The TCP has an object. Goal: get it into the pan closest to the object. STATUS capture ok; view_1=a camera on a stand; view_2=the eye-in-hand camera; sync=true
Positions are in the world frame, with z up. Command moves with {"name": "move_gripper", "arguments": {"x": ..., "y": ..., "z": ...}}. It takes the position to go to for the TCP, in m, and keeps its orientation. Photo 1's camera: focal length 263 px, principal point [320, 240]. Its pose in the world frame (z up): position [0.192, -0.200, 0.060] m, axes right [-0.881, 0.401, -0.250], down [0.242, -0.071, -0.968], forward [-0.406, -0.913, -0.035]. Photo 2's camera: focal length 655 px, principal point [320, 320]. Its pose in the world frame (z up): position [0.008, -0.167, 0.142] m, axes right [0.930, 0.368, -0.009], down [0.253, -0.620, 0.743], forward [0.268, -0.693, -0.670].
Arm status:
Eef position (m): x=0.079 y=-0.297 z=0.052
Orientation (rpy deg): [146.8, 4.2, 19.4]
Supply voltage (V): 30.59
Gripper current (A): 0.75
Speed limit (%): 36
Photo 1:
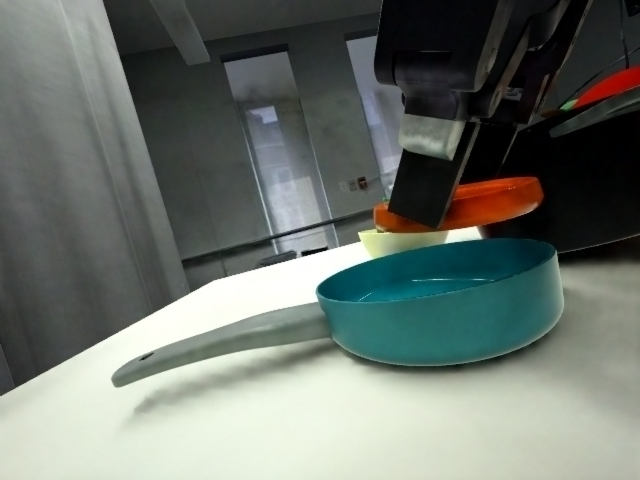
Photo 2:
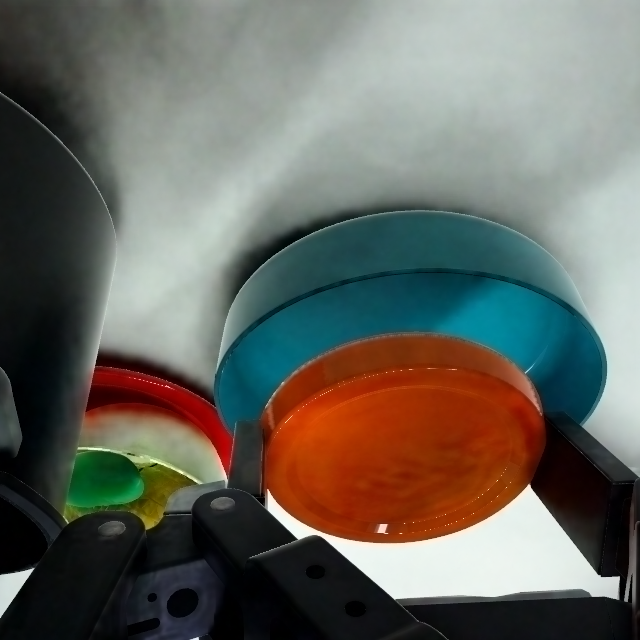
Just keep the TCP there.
{"name": "move_gripper", "arguments": {"x": 0.079, "y": -0.297, "z": 0.052}}
